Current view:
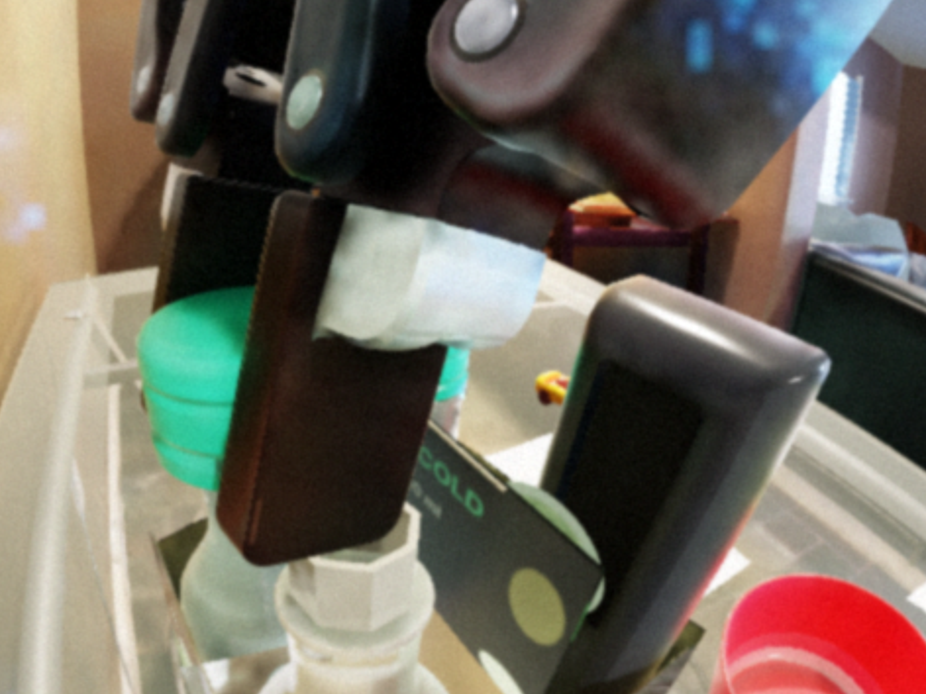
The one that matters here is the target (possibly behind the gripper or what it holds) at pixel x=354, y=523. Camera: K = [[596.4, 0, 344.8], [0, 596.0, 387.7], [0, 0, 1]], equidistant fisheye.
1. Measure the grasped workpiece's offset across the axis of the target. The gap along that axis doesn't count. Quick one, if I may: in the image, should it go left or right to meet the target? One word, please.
right
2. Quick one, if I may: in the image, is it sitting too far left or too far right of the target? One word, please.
left
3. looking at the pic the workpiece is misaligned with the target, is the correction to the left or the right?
to the right
